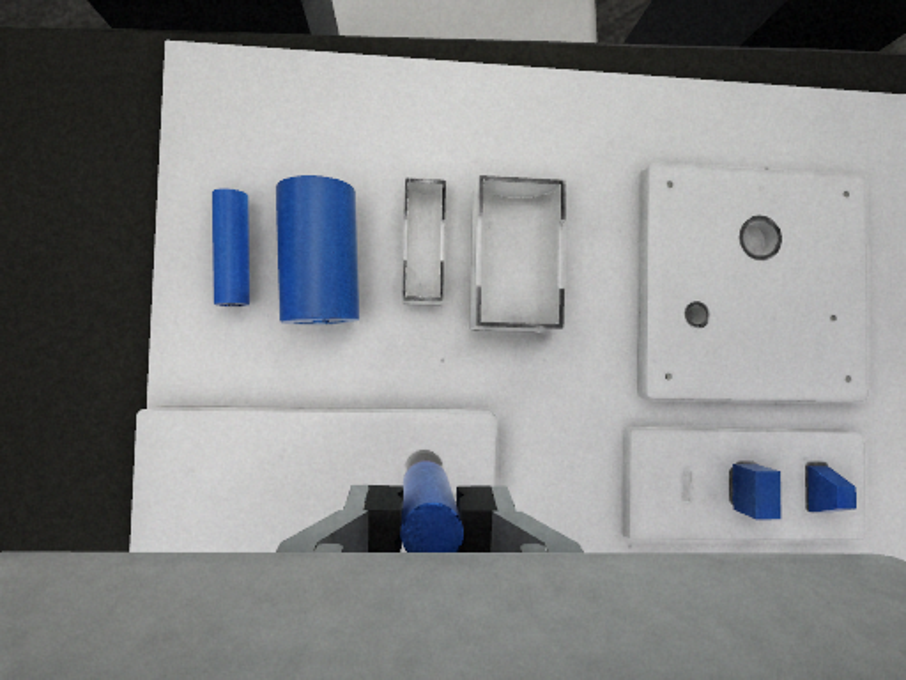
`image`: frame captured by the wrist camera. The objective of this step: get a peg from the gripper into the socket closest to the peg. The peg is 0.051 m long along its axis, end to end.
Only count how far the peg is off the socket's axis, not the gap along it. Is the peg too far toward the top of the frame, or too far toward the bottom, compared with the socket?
Too far toward the top
